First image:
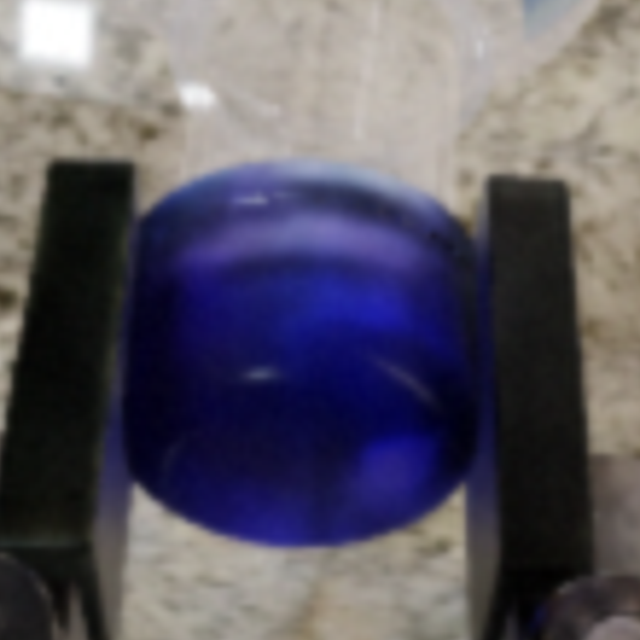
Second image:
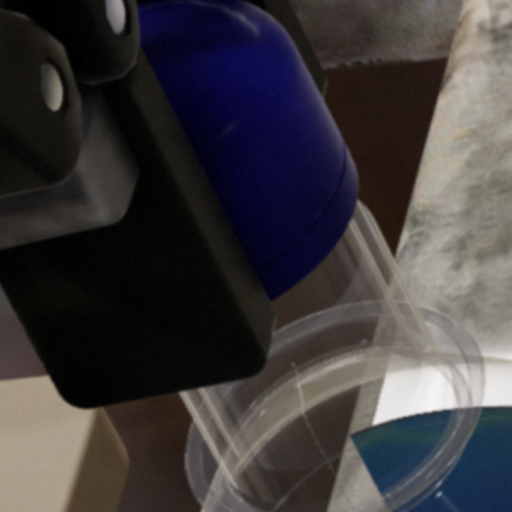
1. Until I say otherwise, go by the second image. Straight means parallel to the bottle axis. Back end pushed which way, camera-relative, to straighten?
Toward the camera.
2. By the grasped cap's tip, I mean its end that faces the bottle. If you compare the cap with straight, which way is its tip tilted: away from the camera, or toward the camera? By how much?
Toward the camera, 3 degrees
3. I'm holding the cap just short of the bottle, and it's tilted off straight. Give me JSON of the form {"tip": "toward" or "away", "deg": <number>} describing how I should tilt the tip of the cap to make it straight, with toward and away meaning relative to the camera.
{"tip": "away", "deg": 3}
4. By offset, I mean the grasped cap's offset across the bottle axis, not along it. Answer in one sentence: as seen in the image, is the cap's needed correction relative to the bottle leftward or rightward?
Its needed correction is rightward.
